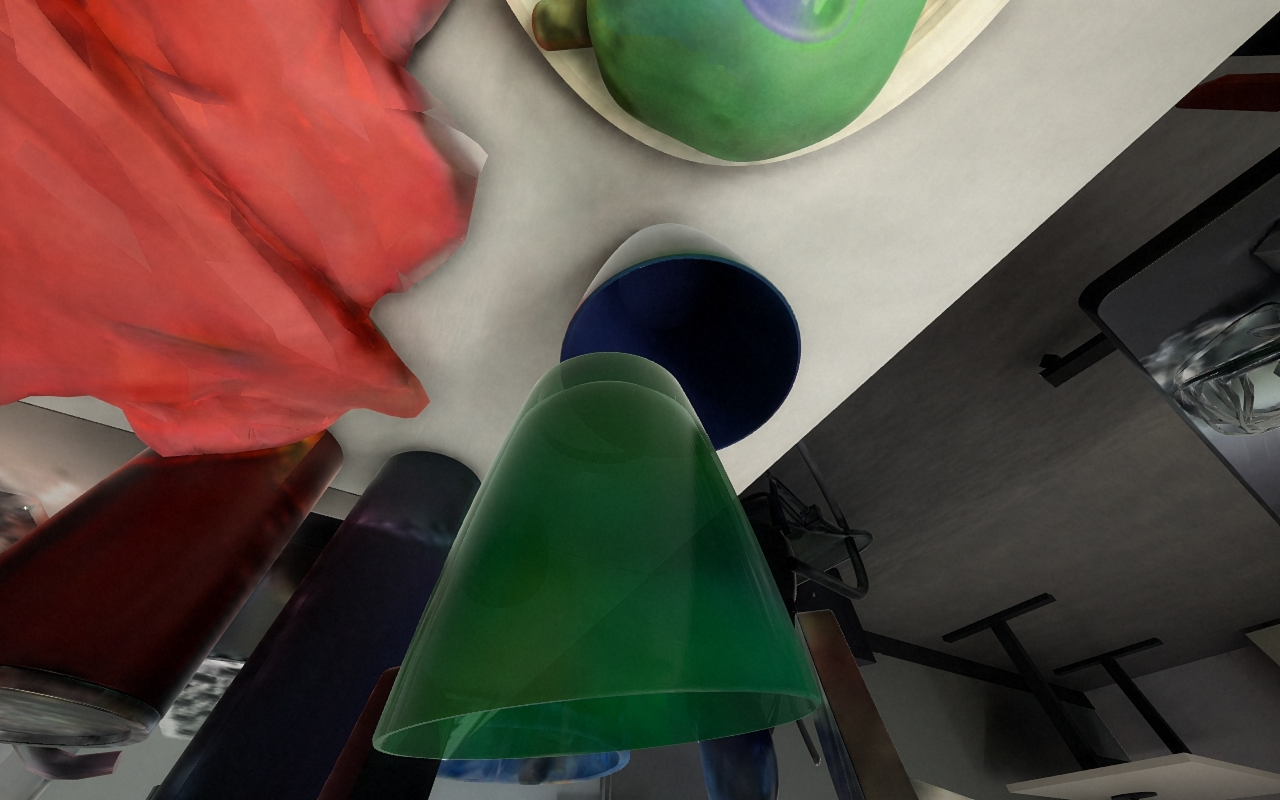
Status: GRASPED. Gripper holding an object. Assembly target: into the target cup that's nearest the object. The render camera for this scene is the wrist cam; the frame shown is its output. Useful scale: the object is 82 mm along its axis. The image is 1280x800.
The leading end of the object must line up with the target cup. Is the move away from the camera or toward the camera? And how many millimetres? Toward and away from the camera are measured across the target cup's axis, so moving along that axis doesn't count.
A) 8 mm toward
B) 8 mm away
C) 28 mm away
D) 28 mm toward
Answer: A
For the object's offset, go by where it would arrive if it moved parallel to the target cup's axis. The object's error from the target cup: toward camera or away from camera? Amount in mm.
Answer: Away from camera, 8 mm.
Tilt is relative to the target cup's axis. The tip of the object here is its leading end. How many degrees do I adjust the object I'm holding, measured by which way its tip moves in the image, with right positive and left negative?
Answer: 3°
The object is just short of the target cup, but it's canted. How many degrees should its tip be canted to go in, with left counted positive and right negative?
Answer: -3°
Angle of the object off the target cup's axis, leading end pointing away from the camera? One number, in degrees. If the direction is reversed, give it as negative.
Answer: -7
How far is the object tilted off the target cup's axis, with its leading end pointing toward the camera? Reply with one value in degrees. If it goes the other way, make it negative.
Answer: 7
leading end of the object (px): (607, 411)
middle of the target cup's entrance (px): (680, 373)
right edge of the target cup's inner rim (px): (796, 368)
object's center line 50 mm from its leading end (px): (612, 562)
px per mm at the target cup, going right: 3.0
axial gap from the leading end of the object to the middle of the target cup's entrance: 8 mm
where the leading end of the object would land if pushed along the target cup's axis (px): (609, 395)
